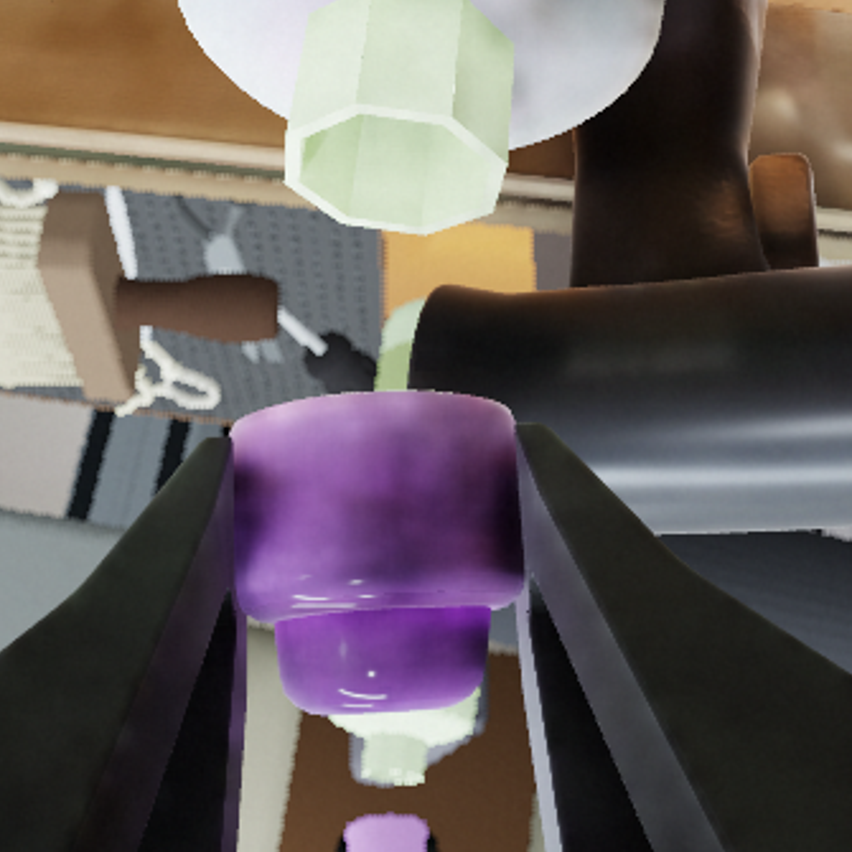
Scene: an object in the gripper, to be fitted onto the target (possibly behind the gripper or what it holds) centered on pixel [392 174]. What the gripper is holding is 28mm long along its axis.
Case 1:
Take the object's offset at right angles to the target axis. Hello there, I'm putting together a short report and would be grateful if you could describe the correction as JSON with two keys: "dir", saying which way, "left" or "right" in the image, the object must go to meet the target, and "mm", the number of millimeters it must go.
{"dir": "left", "mm": 1}
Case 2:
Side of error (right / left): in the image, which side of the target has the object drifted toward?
Right
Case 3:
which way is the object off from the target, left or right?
right
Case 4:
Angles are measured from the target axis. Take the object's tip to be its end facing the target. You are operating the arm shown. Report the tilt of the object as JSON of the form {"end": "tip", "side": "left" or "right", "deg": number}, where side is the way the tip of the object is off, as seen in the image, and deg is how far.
{"end": "tip", "side": "left", "deg": 11}
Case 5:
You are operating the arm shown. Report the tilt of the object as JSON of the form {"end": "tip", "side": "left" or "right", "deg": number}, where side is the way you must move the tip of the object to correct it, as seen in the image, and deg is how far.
{"end": "tip", "side": "right", "deg": 11}
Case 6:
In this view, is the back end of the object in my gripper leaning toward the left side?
No
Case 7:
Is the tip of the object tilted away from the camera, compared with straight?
No
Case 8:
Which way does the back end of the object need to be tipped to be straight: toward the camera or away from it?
The back end needs to be tipped toward the camera.
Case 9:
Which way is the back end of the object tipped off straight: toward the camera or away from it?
The back end is tipped away from the camera.
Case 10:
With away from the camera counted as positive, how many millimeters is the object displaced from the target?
12 mm
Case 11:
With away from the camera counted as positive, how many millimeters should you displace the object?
-12 mm
